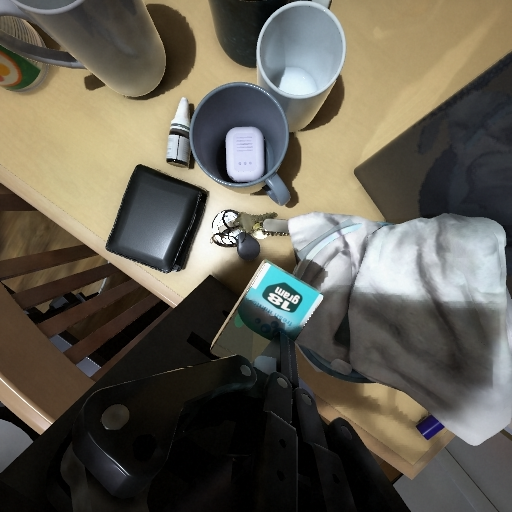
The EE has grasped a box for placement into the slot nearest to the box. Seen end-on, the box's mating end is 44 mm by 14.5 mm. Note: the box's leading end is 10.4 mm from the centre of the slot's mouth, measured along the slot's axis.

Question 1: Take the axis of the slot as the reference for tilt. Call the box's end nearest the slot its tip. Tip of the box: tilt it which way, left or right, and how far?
7° to the left

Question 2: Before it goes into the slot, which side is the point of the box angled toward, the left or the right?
It's angled toward the right.

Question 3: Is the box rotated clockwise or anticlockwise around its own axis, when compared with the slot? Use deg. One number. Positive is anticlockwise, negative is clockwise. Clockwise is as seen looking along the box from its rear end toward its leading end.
0

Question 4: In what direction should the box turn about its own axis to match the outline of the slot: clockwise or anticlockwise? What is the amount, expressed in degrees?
0°

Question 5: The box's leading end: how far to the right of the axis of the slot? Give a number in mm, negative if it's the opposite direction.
16.0

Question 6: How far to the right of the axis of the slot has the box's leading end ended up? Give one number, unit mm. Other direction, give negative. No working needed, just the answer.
16.0

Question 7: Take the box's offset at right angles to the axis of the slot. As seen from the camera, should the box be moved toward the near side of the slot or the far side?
far

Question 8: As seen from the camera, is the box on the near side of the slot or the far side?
near

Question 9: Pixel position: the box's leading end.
[238, 362]

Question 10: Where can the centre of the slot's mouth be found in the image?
[214, 354]

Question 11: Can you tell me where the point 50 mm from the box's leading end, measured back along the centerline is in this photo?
[276, 299]

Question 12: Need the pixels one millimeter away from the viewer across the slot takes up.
0.8

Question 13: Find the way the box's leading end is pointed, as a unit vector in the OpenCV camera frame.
[-0.51, 0.85, 0.10]

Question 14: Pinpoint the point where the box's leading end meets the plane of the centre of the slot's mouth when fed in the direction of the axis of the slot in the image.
[228, 373]

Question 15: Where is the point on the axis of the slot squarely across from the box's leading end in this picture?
[223, 343]
